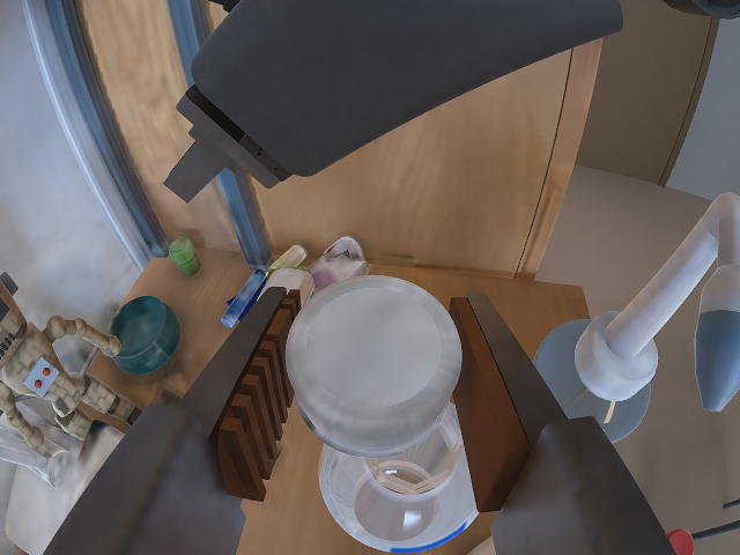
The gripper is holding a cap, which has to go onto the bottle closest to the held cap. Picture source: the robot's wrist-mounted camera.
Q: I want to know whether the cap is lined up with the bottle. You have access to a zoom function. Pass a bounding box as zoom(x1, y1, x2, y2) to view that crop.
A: zoom(250, 270, 530, 550)
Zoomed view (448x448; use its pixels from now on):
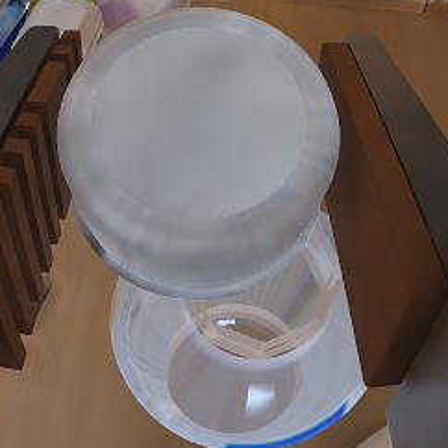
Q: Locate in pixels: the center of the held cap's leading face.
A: (196, 178)
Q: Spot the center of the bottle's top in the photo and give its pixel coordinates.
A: (263, 273)
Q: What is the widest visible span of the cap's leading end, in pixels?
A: 247 px
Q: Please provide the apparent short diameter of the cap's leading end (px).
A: 228 px
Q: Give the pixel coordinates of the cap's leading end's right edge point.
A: (319, 187)
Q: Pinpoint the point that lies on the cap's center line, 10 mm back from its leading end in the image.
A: (198, 144)
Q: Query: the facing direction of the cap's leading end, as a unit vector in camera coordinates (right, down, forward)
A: [-0.01, 0.61, 0.79]
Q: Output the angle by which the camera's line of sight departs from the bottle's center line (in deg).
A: 16°
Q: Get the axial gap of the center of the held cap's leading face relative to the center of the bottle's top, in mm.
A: 21.6 mm
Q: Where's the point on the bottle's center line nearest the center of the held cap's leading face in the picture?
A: (276, 224)
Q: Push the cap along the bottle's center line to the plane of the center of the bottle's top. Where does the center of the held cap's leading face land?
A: (201, 236)
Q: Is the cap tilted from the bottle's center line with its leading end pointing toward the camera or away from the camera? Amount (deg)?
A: away, 4°
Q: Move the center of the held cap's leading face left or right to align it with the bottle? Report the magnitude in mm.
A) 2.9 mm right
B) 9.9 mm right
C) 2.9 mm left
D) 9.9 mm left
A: B
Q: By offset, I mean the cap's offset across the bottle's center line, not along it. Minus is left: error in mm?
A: -9.9 mm
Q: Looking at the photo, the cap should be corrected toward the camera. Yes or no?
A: Yes
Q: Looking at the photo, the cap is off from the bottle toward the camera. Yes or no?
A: No
